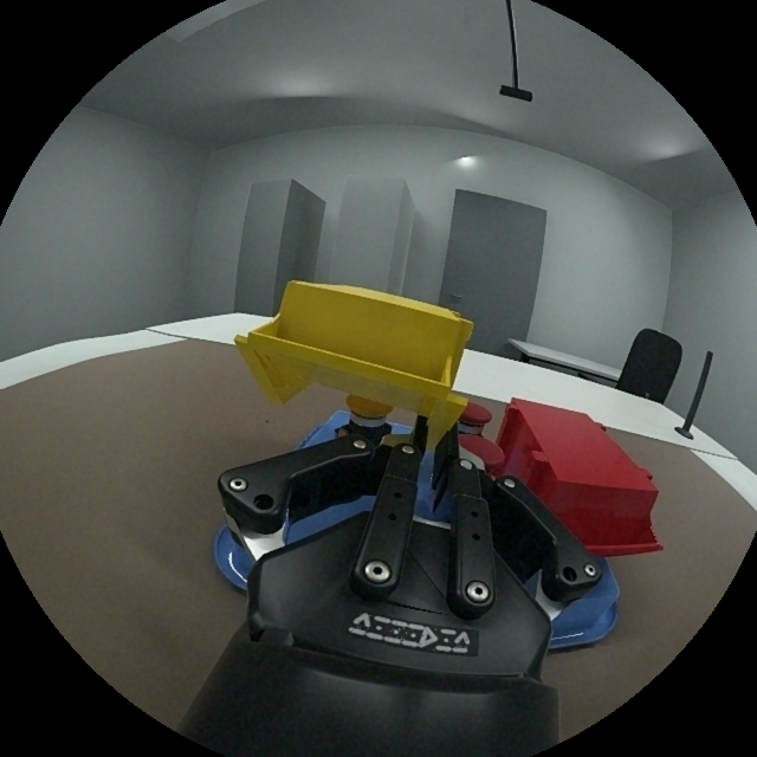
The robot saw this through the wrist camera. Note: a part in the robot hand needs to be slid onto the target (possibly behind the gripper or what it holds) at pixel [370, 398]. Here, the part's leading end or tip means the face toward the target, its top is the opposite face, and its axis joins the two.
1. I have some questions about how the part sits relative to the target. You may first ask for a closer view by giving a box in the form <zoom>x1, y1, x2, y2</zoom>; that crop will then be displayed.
<zoom>240, 190, 540, 490</zoom>
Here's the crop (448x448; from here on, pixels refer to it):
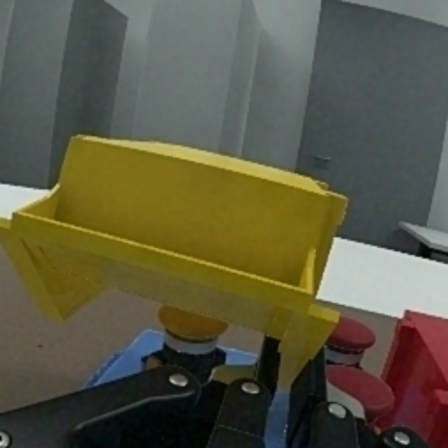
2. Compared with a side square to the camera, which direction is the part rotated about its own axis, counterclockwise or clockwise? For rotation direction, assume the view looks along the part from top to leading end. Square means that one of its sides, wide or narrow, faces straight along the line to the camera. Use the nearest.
Clockwise
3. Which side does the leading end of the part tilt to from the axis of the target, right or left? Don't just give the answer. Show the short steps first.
Leading end at [196, 298]
50 mm back along its center line: [216, 210]
If it were straight, that would be at [210, 208]
The difference has a component of 6.7 px right
At about 1.92 px/mm, that's 6.7 / 1.92 = 3.5 mm
Its top leans asin(3.5 / 50) = 4° that way, so its leading end points left
=> Left
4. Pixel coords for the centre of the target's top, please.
[194, 311]
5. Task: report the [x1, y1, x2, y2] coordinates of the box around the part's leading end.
[40, 246, 292, 394]
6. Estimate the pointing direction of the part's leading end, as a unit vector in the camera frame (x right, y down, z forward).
[-0.22, 0.92, 0.32]
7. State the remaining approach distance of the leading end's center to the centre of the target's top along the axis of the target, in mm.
5.5 mm
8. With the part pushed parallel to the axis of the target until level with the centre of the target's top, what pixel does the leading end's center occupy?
[195, 307]
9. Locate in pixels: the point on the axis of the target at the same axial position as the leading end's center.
[195, 302]
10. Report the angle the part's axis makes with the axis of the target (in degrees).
4
